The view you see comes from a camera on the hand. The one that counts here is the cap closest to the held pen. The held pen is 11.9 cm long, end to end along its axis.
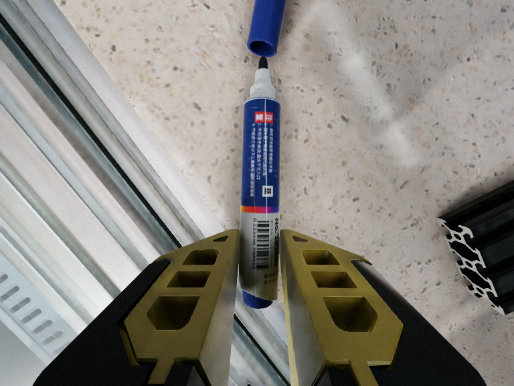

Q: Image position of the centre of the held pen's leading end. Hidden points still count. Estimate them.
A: (263, 56)
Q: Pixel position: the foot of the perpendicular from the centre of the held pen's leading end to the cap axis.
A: (259, 60)
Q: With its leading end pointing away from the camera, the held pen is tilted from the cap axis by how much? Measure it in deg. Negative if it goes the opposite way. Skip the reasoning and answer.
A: 10
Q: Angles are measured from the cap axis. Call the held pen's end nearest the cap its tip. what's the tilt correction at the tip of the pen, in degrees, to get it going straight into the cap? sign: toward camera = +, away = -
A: +10°
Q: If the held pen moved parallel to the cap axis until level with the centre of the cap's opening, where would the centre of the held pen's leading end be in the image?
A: (265, 44)
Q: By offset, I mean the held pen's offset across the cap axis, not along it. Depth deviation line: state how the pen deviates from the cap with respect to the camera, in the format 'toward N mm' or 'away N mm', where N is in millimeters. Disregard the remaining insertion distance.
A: toward 4.1 mm
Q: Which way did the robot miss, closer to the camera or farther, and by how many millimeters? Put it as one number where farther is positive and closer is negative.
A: -4.1 mm
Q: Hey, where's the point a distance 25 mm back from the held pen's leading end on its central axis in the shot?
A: (262, 108)
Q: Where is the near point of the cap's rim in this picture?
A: (263, 41)
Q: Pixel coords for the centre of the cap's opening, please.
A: (261, 48)
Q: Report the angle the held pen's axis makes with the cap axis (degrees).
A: 14
